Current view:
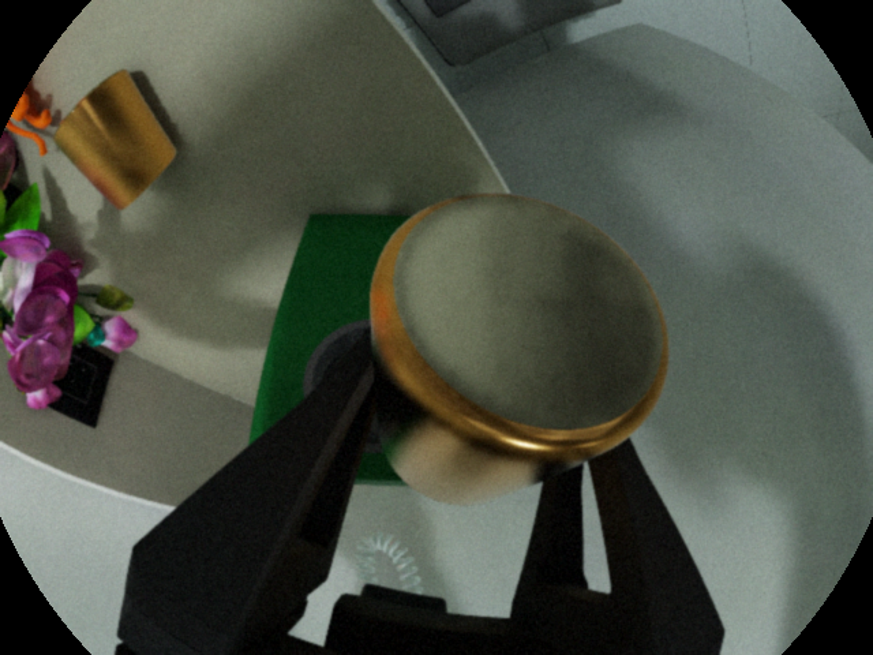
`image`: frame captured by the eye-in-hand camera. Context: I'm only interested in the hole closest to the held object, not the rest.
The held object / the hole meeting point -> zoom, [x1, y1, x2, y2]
[210, 20, 740, 550]
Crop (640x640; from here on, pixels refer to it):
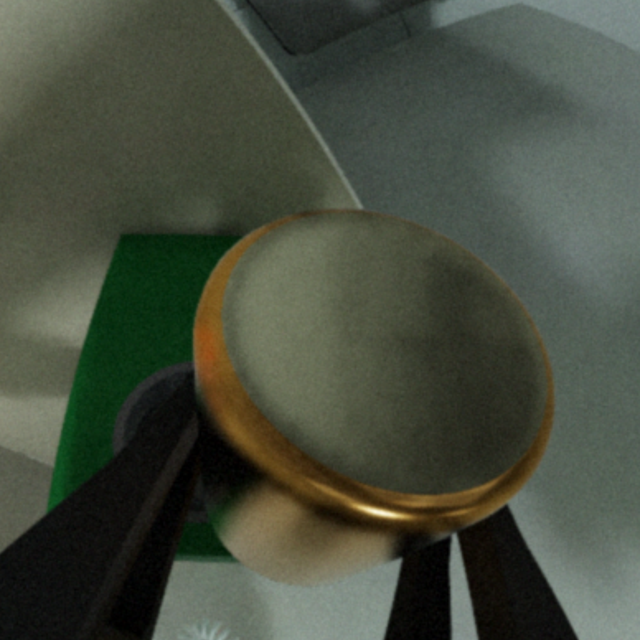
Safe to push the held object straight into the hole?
Not yet. Shift the held object 32.7 mm left and 22.2 mm away from the camera. Then push it straight in.
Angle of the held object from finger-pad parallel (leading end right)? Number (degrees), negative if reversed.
1
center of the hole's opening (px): (200, 434)
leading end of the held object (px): (307, 482)
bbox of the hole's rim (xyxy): [123, 368, 277, 511]
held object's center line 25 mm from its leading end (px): (331, 445)
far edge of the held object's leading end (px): (313, 392)
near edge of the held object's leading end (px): (299, 586)
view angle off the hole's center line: 24°
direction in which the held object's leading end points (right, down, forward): [-0.10, 0.54, 0.84]
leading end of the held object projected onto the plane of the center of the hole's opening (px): (289, 510)
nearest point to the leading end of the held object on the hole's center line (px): (194, 388)
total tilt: 1°
